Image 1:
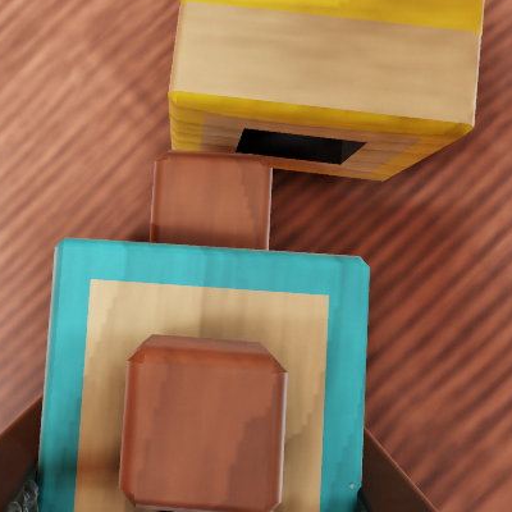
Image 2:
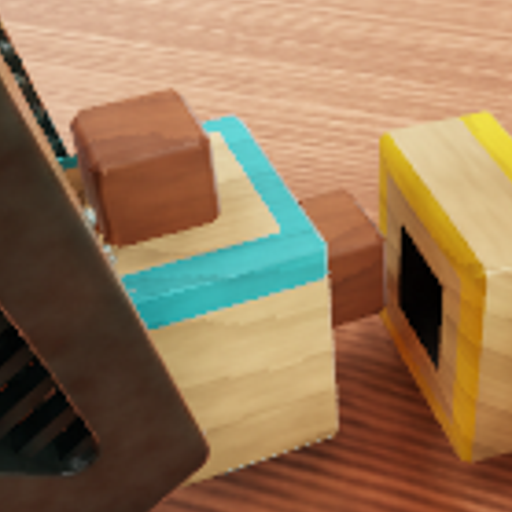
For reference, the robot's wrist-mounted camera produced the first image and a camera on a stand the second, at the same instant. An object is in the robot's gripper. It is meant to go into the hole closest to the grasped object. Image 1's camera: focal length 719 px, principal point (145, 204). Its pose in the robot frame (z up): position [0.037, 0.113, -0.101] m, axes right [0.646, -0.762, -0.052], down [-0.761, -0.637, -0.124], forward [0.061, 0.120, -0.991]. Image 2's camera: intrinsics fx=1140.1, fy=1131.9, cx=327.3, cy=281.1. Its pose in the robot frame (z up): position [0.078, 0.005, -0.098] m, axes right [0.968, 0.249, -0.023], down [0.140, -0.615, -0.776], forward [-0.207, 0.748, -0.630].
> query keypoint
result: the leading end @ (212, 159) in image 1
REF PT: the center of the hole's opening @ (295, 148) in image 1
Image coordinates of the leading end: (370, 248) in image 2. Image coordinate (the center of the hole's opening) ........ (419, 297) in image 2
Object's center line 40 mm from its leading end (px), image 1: (192, 496)
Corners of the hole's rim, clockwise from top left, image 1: (243, 128), (368, 142), (340, 165), (234, 152)
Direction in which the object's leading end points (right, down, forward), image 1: [0.07, -0.99, 0.09]
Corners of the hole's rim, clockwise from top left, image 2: (399, 220), (443, 287), (438, 374), (397, 305)
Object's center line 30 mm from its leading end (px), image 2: (147, 312)
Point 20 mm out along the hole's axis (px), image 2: (265, 333)
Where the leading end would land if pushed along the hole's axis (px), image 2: (390, 243)
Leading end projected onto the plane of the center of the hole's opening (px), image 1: (215, 136)
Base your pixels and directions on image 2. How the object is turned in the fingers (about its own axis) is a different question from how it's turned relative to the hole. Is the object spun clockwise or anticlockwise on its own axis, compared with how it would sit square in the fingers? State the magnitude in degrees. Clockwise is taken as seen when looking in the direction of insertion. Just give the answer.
Clockwise, 1°
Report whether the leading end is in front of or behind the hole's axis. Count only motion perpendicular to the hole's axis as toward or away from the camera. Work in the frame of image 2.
Behind
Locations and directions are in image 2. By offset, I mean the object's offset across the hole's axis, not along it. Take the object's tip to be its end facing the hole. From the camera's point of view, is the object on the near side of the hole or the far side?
The far side.
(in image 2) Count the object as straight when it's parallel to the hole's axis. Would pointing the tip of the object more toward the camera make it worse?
No
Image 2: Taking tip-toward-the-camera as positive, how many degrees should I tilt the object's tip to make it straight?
2 degrees
